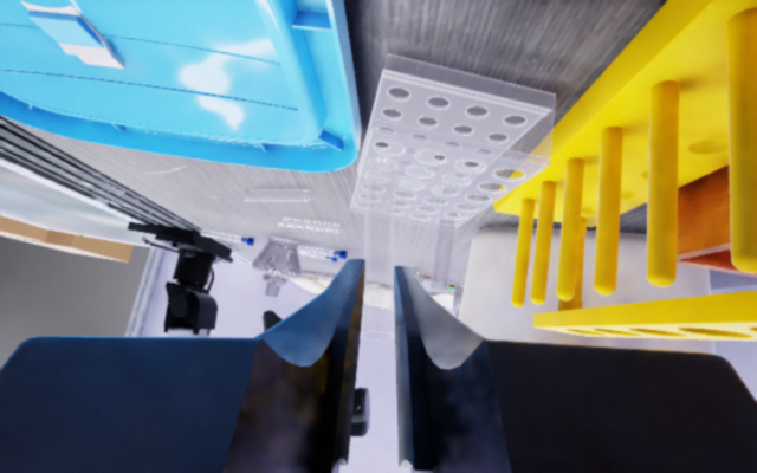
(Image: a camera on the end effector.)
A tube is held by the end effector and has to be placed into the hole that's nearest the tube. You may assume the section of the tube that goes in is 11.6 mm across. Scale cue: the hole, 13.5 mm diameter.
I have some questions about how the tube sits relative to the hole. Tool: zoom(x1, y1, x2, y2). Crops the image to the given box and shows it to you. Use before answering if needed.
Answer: zoom(310, 120, 440, 250)
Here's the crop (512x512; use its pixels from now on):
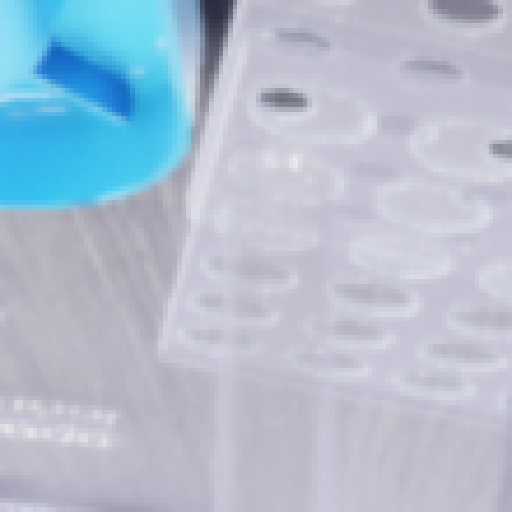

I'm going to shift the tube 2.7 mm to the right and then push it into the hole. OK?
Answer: No. Swing the tube's rear end 7° to the left and 16° further from the camera, pivoting on its leading end. Then make that move, and push it straight in.

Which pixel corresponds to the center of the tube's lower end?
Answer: (282, 148)

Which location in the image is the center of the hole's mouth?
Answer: (312, 117)

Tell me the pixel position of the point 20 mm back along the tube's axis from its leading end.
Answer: (278, 299)

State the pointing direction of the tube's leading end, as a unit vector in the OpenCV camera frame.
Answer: [0.02, -0.88, 0.47]

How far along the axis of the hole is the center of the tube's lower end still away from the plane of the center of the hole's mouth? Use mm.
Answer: 4.5 mm

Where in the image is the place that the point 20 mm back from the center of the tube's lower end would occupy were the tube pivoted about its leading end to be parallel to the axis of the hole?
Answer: (251, 318)

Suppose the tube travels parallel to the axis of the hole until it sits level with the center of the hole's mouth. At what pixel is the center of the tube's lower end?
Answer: (288, 111)
